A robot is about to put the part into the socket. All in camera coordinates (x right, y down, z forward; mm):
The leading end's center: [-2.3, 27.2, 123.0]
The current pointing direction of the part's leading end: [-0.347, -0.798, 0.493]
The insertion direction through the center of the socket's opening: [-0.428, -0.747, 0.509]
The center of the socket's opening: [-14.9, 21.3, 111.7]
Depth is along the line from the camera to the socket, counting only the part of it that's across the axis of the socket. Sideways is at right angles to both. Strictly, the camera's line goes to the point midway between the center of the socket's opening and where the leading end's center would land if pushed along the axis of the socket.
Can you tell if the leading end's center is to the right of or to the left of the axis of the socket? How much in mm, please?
Right, 11 mm
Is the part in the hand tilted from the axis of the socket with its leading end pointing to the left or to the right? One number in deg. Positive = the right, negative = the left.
+5
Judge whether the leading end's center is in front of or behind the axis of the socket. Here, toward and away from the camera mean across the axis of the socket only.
Behind
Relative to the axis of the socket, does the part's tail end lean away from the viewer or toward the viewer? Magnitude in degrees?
Away, 2°
